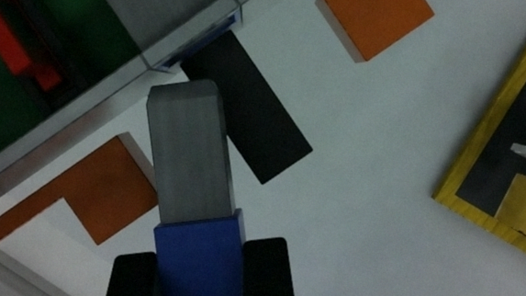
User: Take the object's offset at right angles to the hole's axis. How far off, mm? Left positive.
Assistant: 6.4 mm

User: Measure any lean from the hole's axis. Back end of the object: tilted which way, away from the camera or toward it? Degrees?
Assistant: Toward the camera, 2°

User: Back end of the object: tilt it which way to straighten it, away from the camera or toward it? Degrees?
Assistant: Away from the camera, 2°

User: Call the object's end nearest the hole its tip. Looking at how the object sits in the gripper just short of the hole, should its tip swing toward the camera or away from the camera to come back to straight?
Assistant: Its tip should swing 2° toward the camera.

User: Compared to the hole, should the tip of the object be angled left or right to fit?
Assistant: Left.

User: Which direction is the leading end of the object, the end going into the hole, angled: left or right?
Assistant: right

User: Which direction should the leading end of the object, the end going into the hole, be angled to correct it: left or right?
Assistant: left
